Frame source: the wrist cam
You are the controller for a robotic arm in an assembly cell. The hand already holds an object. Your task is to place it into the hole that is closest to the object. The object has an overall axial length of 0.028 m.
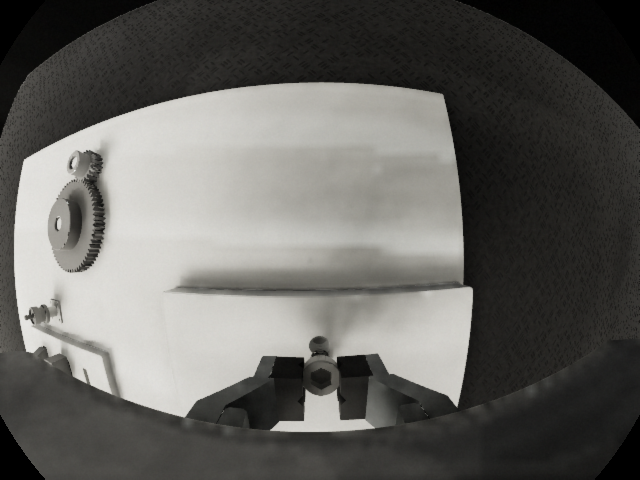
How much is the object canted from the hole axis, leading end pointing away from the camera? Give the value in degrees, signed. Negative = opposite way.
10

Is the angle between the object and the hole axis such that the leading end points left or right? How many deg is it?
0 degrees

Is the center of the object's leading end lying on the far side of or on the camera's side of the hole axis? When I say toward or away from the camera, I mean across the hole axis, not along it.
Far side
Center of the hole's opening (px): [319, 345]
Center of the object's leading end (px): [320, 358]
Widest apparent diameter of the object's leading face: 19 px
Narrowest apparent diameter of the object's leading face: 18 px
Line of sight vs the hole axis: 22 degrees
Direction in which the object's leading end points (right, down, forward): [-0.01, 0.22, 0.98]
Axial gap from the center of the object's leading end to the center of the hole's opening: 2.2 mm
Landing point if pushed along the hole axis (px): [319, 356]
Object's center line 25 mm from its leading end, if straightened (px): [321, 387]
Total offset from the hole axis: 5.1 mm
